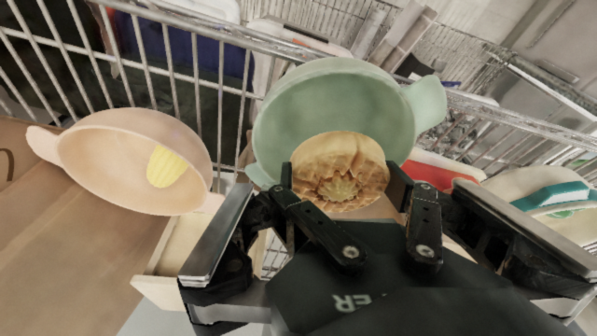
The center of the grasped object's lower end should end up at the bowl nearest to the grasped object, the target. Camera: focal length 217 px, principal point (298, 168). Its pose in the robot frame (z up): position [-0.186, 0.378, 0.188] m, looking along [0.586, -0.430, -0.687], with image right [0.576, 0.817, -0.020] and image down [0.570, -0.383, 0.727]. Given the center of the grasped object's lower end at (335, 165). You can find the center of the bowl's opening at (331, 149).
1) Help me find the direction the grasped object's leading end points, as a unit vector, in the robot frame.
[-0.01, 0.01, -1.00]
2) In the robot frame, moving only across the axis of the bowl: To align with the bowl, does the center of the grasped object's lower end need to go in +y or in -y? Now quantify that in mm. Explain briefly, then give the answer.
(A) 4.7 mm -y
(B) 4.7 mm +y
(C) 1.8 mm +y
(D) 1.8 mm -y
Move right ≈ -1.5 mm, along [0.39, 0.92, 0.00]
Move away from the camera ≈ -15.7 mm, along [0.92, -0.39, 0.00]
y: -1.5 × 0.92 + -15.7 × -0.39 = 4.7 mm
=> B
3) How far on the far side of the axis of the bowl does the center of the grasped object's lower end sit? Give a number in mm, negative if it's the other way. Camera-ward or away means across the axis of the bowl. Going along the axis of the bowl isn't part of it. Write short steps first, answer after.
Leading end at (335, 165), bowl at (331, 149)
Gap along the axis ≈ 1.9 mm
Pushed straight in, it lands at (335, 163)
Its miss has a component of 14.6 px away from the camera
Scale that way ≈ 0.93 px/mm
Offset = 14.6 / 0.93 = 15.7 mm
=> 15.7
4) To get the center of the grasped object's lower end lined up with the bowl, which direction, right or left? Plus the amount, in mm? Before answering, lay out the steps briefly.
Leading end at (335, 165), bowl at (331, 149)
Gap along the axis ≈ 1.9 mm
Pushed straight in, it lands at (335, 163)
Its miss has a component of 2.0 px right
Scale that way ≈ 1.31 px/mm
Offset = 2.0 / 1.31 = 1.5 mm
=> left, 1.5 mm
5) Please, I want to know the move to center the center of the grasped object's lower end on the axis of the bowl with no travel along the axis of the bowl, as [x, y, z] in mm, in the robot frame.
[-15.0, 4.8, 0.0]
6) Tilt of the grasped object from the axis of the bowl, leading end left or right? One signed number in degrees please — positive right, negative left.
0
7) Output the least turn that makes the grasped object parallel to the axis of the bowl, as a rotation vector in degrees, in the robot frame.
[0, -1, 0]
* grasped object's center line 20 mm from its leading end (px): (338, 185)
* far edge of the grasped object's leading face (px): (338, 192)
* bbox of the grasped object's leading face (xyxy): [290, 129, 383, 192]
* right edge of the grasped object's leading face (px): (383, 159)
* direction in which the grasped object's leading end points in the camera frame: [0.02, -0.74, 0.68]
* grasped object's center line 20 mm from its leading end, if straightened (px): (338, 185)
